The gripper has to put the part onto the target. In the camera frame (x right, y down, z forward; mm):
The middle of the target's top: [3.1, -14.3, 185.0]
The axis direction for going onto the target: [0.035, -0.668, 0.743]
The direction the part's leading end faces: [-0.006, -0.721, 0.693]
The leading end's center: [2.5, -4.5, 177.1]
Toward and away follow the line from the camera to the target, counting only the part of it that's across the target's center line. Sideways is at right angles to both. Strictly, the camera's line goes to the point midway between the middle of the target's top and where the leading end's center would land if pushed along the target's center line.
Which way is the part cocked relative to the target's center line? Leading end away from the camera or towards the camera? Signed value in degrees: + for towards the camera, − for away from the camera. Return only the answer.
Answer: 4

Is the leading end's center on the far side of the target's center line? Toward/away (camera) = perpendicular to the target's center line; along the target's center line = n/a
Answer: Yes

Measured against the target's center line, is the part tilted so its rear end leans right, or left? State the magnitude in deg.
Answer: Right, 2 deg

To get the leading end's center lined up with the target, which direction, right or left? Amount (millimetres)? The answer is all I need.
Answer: Right, 0.1 mm
